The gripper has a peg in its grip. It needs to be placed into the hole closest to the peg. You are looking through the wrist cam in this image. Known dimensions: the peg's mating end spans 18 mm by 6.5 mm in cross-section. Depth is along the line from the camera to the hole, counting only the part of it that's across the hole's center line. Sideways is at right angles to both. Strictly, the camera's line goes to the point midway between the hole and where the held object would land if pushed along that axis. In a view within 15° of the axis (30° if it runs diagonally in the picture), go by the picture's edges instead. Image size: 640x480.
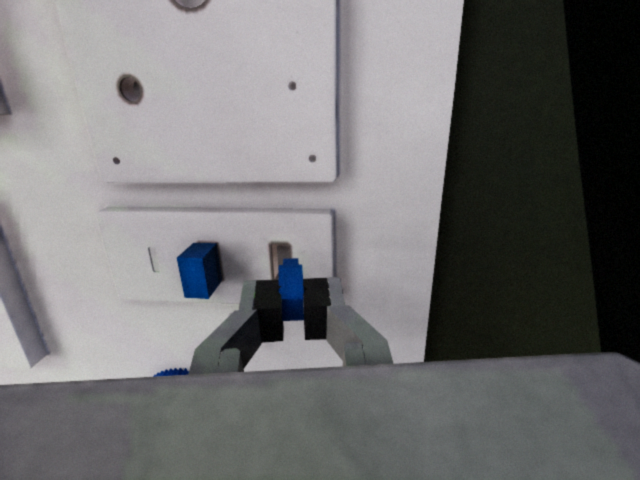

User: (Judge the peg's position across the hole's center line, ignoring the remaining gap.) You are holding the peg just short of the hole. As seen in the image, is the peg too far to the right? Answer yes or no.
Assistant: Yes

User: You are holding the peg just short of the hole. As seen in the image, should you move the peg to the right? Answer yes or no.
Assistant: No

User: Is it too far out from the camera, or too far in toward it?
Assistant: Too far in toward the camera, 7.9 mm.

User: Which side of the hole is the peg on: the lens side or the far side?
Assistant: the lens side

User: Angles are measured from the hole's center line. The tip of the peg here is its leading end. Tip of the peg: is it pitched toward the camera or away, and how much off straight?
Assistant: Away, 4°

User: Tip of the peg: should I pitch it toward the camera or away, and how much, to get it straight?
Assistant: Toward, 4°

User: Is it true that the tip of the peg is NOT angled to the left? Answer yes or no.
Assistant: no
